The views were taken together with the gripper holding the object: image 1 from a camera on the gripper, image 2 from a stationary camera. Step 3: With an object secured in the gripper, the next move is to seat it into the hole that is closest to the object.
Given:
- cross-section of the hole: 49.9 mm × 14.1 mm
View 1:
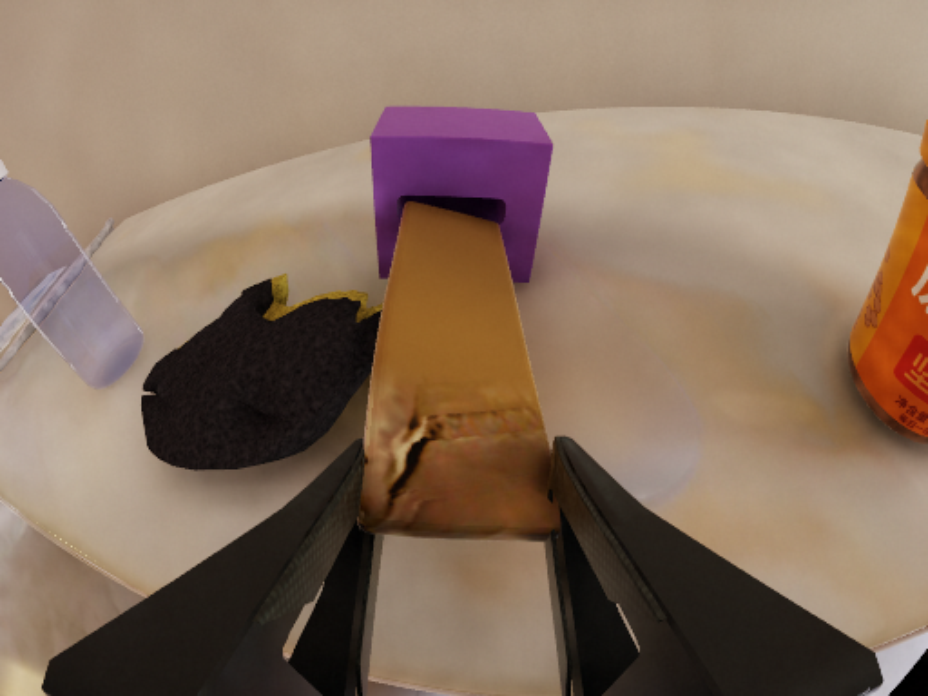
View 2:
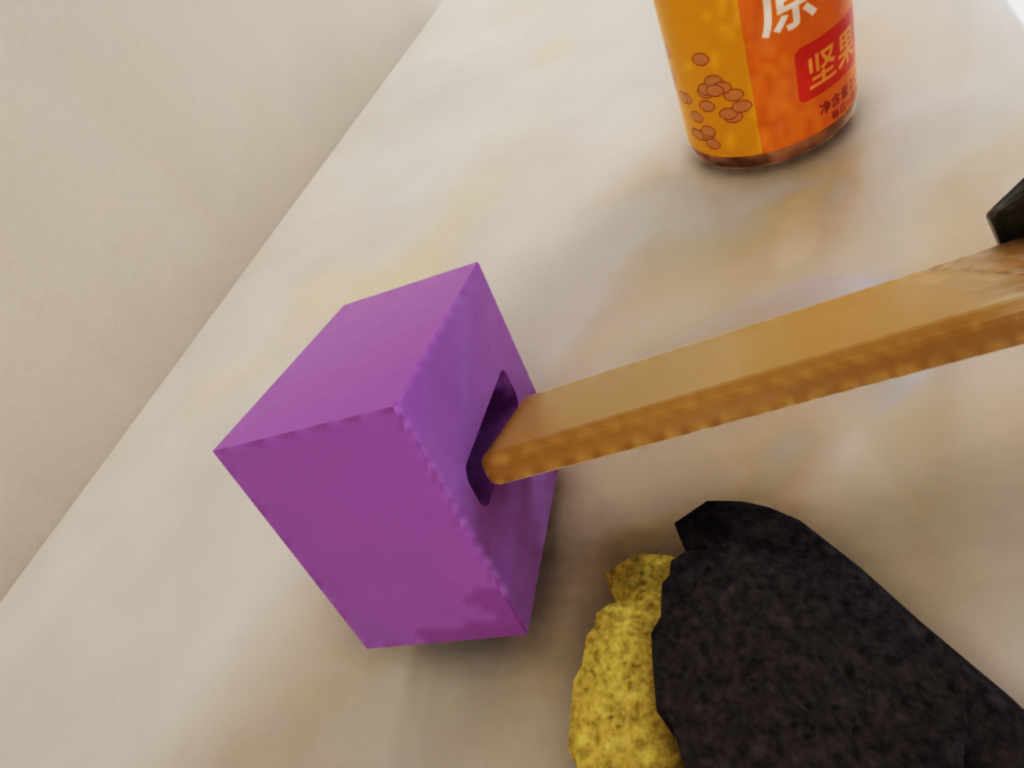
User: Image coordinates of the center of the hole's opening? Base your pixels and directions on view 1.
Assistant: x=451, y=209
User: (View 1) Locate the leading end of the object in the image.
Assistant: x=451, y=217
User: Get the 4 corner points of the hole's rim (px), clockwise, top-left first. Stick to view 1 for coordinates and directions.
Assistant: x=396, y=195, x=507, y=198, x=504, y=225, x=397, y=222
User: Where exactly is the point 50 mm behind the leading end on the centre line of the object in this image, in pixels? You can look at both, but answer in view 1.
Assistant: x=454, y=275
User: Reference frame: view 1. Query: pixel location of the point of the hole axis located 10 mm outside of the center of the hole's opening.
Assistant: x=451, y=220
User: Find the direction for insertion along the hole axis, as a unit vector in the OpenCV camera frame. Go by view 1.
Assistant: [-0.02, -0.72, 0.69]
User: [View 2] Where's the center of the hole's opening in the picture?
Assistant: x=495, y=432
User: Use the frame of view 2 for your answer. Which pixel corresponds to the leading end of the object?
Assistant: x=506, y=438
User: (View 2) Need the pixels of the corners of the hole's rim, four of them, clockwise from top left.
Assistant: x=502, y=365, x=519, y=401, x=485, y=513, x=463, y=472
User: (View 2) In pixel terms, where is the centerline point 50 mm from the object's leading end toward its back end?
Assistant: x=680, y=386
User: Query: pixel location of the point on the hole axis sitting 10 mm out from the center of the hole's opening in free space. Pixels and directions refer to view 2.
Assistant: x=528, y=425
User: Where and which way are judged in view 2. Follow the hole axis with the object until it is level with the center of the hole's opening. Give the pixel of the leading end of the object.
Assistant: x=499, y=439
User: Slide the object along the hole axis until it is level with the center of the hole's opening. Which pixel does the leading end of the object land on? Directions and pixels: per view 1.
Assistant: x=451, y=215
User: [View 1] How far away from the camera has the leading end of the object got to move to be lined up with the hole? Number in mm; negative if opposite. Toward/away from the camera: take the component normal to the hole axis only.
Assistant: -2.9
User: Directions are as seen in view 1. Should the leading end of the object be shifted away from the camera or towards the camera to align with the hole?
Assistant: Towards
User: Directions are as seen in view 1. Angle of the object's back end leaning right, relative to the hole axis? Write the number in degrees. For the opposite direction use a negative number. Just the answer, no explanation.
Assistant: 1
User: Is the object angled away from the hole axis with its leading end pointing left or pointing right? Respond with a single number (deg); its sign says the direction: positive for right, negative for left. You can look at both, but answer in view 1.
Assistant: -1
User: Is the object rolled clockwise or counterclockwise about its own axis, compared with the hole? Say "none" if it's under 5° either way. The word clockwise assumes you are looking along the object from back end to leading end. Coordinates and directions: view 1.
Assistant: Clockwise
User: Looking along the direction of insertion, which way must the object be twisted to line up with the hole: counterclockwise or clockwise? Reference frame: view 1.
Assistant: counterclockwise
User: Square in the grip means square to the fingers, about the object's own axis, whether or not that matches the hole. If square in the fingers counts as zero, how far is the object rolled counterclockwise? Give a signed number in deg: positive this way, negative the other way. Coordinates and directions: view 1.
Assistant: -17
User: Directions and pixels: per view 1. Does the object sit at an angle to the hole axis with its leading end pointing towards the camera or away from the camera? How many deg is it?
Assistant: Away, 4°
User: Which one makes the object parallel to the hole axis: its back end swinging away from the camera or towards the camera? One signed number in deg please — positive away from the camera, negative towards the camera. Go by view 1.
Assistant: 4
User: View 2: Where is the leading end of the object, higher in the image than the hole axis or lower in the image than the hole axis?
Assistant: Lower
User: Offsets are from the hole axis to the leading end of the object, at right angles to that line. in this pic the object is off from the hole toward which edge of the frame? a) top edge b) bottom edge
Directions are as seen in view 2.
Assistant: b
